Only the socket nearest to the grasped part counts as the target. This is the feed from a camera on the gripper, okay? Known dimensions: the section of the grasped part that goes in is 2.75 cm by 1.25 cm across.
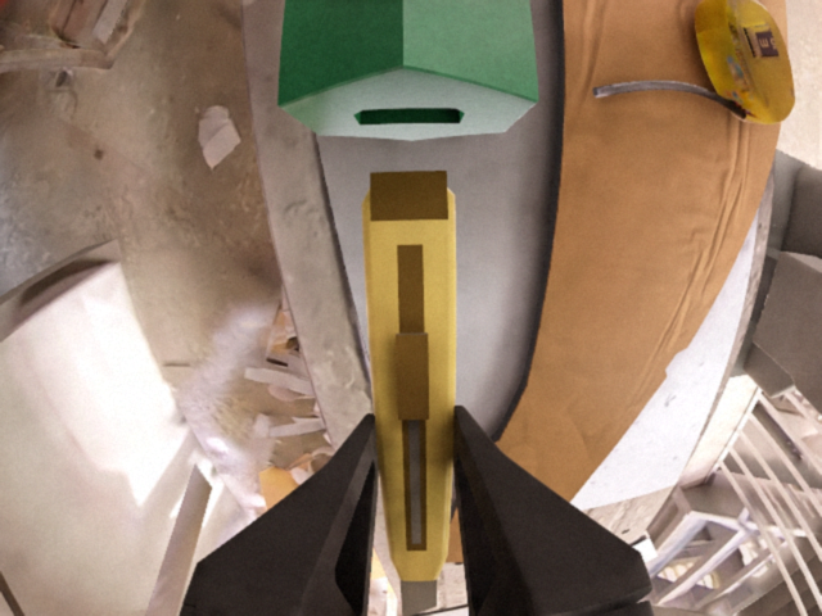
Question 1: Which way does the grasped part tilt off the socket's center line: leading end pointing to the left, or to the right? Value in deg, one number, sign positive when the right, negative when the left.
-0.6
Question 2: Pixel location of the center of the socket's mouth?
(409, 116)
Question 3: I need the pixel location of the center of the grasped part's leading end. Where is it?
(408, 177)
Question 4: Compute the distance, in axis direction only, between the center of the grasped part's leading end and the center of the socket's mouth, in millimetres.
20 mm
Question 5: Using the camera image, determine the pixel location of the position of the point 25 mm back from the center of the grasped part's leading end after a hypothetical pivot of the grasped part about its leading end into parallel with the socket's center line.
(409, 257)
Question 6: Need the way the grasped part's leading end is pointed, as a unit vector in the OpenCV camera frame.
[-0.02, -1.00, -0.08]
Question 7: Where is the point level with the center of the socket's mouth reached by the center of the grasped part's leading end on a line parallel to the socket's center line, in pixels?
(407, 115)
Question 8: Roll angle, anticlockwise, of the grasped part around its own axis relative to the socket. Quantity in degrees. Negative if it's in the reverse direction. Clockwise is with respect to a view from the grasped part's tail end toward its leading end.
-1.0
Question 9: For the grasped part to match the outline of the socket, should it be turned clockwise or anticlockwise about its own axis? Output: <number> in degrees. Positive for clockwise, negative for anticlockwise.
-1.0
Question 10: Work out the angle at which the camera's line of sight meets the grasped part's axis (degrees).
73.7°
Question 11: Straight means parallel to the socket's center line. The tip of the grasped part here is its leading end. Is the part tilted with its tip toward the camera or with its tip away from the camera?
It's tilted 10.5° with its tip away from the camera.
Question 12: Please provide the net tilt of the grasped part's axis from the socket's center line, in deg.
10.6°
